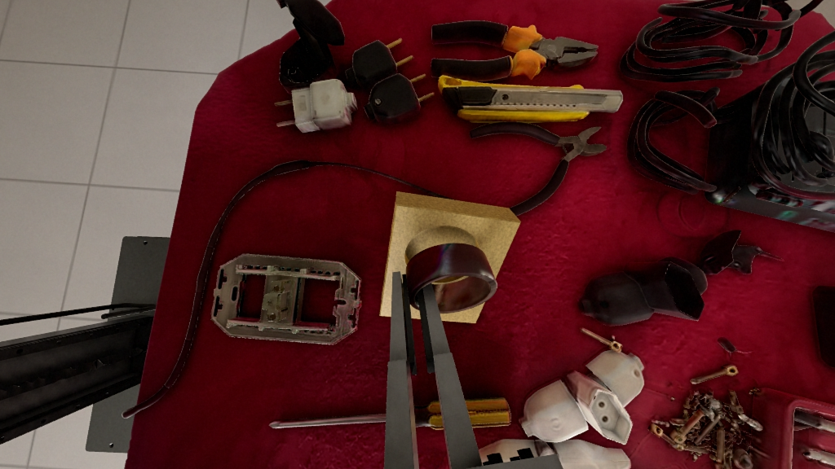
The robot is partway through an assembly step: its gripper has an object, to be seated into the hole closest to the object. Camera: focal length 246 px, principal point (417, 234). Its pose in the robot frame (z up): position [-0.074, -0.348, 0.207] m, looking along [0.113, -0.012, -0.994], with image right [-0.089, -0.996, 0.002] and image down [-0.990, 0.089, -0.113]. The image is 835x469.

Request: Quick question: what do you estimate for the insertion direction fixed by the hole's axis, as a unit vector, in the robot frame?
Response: [0.61, 0.00, -0.79]
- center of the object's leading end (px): (446, 267)
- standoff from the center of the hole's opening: 16.7 mm
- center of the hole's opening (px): (442, 256)
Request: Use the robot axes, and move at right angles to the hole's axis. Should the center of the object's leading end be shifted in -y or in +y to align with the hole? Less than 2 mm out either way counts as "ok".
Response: ok
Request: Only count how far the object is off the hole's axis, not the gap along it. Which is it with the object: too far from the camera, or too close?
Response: Too close to the camera, 4.7 mm.
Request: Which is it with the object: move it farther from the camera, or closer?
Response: Move it farther from the camera, 4.7 mm.
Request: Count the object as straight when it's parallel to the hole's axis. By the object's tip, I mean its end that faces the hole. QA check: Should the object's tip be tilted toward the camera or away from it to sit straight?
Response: The tip should be tilted 17° away from the camera.
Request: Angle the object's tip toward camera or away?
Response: away
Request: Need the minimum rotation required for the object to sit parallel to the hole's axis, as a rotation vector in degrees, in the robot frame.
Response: [-2, 17, -2]
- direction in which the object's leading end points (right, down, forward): [-0.12, -0.74, 0.66]
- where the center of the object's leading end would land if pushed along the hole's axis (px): (442, 250)
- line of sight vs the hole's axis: 37°
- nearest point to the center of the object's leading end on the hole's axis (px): (446, 274)
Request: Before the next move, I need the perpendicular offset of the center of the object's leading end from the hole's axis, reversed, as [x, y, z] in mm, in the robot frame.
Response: [-3.7, -0.2, -2.9]
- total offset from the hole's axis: 4.7 mm
